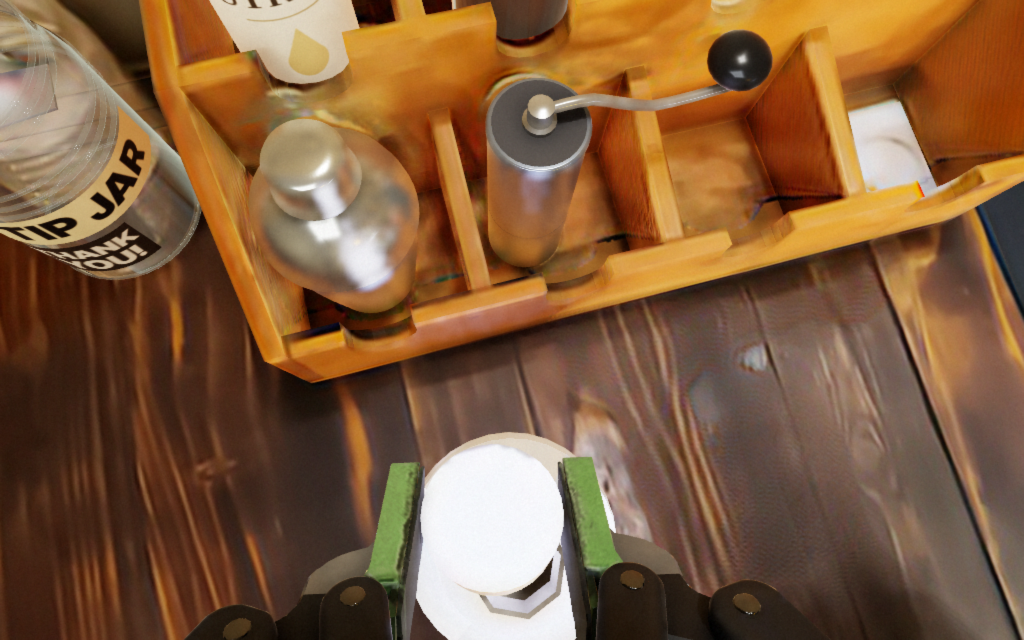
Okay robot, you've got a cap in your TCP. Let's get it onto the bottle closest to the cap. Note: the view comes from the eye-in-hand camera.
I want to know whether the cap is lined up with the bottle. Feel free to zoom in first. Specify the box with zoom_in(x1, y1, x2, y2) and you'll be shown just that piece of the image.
zoom_in(330, 350, 620, 640)
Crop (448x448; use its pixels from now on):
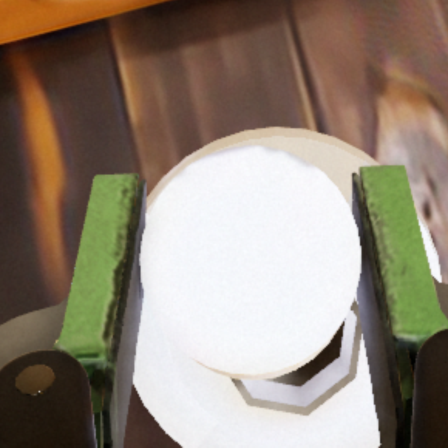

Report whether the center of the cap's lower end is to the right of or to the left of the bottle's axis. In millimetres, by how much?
6.5 mm left

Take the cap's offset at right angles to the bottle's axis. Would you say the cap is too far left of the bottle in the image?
Yes

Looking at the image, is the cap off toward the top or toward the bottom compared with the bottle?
It's off toward the top of the image.

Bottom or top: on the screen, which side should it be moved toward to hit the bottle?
bottom

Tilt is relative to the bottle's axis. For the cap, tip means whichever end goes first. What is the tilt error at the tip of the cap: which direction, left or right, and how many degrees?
Right, 2°

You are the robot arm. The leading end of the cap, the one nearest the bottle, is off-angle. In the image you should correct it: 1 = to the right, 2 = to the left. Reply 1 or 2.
2

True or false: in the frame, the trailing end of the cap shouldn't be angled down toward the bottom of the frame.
False

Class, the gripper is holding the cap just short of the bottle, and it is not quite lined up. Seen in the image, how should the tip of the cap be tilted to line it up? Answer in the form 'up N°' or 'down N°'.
up 13°

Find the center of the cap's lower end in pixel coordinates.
(253,271)

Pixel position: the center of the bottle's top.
(289,334)

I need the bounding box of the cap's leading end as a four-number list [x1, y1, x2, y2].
[155, 173, 352, 379]

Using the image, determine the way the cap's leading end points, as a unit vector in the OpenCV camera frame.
[0.00, 0.45, 0.90]

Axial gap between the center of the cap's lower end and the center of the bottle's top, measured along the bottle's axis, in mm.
Hard to tell from nearly end-on: about 7 to 26 mm. A look from the side would help.

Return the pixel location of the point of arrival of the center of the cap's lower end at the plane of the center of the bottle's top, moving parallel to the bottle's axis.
(253,264)

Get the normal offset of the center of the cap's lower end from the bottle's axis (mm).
13.5
